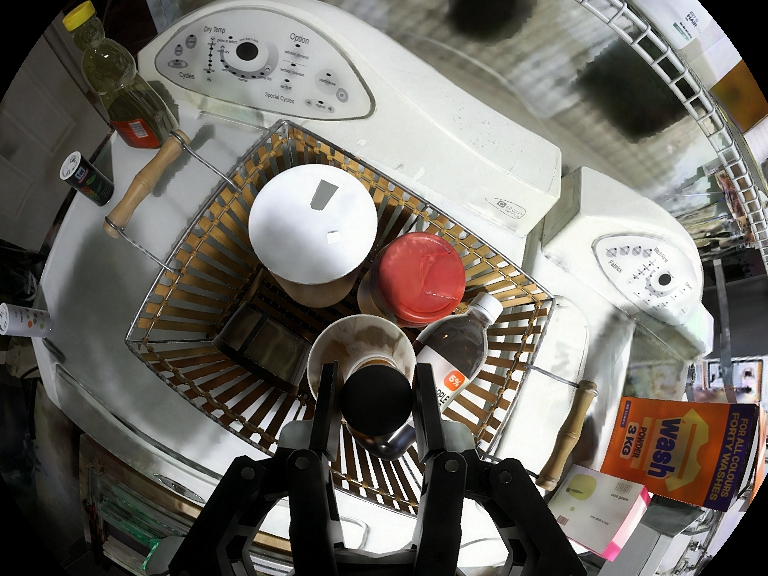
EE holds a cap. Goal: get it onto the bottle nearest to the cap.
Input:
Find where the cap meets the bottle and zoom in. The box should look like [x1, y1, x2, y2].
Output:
[310, 330, 460, 480]
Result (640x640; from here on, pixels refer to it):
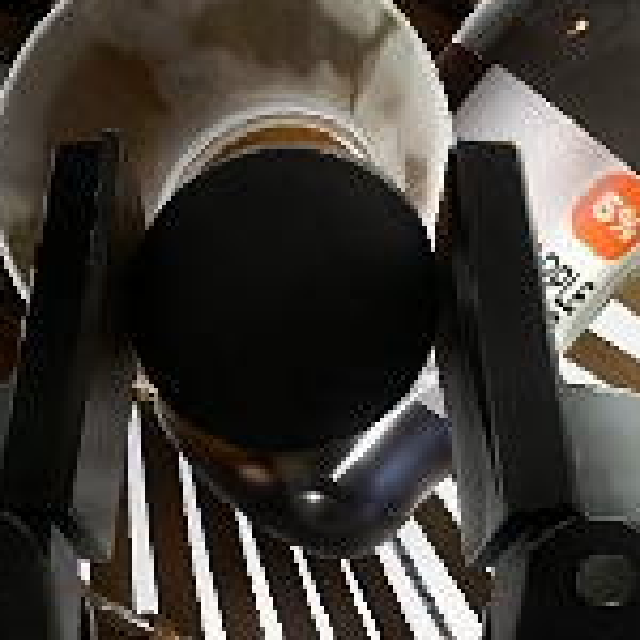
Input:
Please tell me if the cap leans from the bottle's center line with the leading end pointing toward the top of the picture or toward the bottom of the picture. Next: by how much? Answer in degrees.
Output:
4° down
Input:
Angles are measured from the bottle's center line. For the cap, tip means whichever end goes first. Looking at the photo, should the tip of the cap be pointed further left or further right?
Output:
It should be pointed further left.
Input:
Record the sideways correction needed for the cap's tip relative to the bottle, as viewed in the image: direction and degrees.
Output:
Left, 13°
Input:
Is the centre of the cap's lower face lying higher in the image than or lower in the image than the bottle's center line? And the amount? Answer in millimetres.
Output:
4.7 mm lower
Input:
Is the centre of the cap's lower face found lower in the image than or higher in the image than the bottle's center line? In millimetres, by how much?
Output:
4.7 mm lower
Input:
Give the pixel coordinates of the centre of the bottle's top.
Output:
[284, 232]
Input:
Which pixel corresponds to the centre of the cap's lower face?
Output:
[289, 285]
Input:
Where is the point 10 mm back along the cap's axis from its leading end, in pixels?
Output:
[286, 297]
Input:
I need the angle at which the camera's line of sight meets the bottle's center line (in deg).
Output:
14
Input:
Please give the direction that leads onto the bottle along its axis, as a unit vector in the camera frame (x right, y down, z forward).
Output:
[-0.21, 0.17, 0.96]
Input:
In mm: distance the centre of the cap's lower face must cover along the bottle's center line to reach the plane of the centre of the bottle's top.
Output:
Hard to tell when looking along the axis: roughly 2 to 16 mm. A side view would settle it.
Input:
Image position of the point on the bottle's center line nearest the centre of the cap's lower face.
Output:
[293, 240]
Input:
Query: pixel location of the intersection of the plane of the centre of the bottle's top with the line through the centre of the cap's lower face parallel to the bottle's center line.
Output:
[281, 276]
